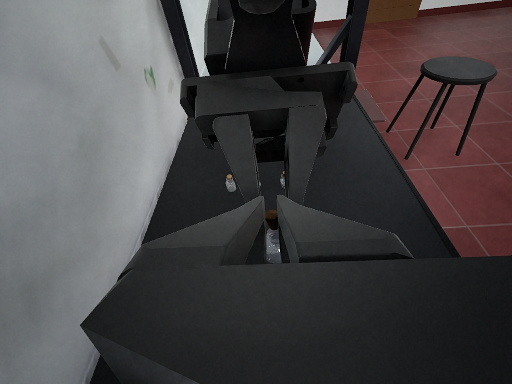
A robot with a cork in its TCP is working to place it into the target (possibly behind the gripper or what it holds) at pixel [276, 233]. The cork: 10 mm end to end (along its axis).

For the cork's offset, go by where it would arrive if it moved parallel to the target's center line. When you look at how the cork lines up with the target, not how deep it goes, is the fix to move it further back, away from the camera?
No

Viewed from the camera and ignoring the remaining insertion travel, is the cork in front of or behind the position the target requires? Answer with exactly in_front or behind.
behind

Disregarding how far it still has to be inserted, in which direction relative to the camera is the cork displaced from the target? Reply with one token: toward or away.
away

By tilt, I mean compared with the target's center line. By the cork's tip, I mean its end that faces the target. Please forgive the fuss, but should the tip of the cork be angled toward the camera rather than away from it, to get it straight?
No

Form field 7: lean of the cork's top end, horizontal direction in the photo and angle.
Left, 10.7°

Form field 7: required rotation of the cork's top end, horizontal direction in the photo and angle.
Right, 10.7°

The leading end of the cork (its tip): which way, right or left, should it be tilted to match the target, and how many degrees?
Left, 10.7°
